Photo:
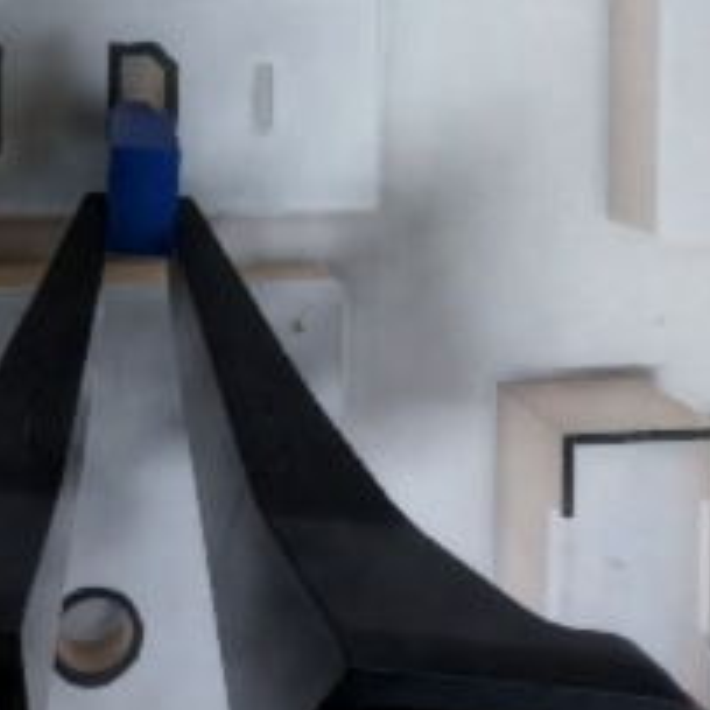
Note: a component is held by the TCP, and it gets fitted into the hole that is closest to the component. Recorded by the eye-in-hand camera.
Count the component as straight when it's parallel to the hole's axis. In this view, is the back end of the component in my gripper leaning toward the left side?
Yes

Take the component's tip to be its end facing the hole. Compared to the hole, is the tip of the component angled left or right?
Right.

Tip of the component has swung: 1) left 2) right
2

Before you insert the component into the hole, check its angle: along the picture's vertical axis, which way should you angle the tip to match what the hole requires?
Down

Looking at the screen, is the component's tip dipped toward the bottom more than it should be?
No

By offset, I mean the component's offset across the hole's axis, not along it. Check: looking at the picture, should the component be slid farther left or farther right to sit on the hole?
Farther right

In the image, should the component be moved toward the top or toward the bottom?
Top

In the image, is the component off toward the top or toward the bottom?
Bottom
